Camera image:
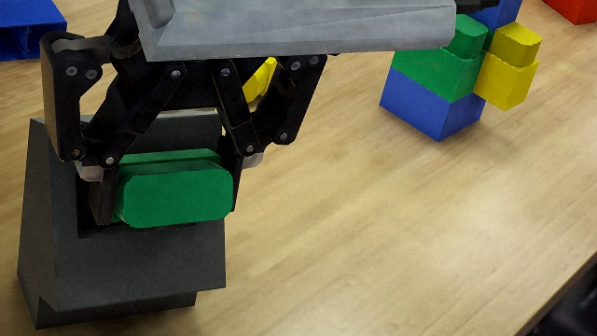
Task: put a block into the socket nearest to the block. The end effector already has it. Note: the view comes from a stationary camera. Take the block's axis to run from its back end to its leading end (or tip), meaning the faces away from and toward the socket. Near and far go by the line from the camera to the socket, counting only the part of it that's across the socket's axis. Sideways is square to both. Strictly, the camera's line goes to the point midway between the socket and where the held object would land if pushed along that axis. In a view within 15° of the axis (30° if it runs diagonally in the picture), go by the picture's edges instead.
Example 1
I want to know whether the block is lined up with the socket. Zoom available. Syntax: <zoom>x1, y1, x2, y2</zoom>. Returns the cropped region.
<zoom>20, 50, 270, 300</zoom>
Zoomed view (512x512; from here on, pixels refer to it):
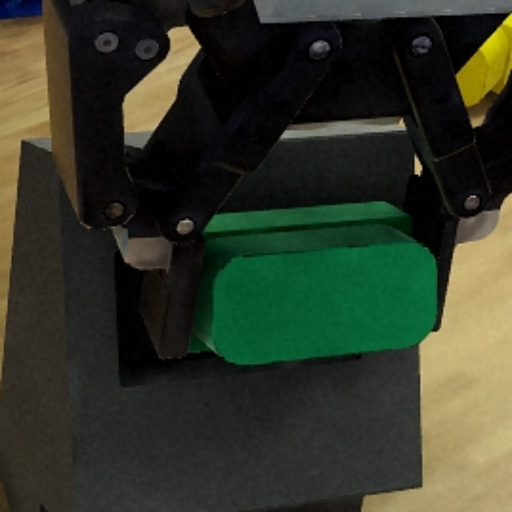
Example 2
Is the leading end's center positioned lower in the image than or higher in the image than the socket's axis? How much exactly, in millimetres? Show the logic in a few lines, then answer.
Leading end at [275, 266], socket at [241, 307]
Gap along the axis ≈ 4.1 mm
Pushed straight in, it lands at [270, 264]
Its miss has a component of 51.1 px toward the top of the picture
Scale that way ≈ 3.78 px/mm
Offset = 51.1 / 3.78 = 13.5 mm
So: 13.5 mm higher
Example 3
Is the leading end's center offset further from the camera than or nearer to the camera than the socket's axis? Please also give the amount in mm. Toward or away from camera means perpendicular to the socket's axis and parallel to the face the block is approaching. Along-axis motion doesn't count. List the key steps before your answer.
Leading end at [275, 266], socket at [241, 307]
Gap along the axis ≈ 4.1 mm
Pushed straight in, it lands at [270, 264]
Its miss has a component of 8.0 px further from the camera
Scale that way ≈ 3.52 px/mm
Offset = 8.0 / 3.52 = 2.3 mm
So: 2.3 mm further
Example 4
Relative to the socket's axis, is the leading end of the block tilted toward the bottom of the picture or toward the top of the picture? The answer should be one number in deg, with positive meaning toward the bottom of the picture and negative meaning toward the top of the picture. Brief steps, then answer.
Leading end at [275, 266]
30 mm back along its center line: [314, 294]
If it were straight, that would be at [316, 284]
The difference has a component of 9.0 px toward the bottom of the picture
At about 3.96 px/mm, that's 9.0 / 3.96 = 2.3 mm
Its back end leans asin(2.3 / 30) = 4° that way, so its leading end points toward the top of the picture
So: -4
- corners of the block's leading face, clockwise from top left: [159, 218], [386, 200], [386, 312], [161, 335]
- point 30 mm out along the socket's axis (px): [280, 326]
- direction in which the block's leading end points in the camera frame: [-0.44, -0.22, 0.87]
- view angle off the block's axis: 24 deg
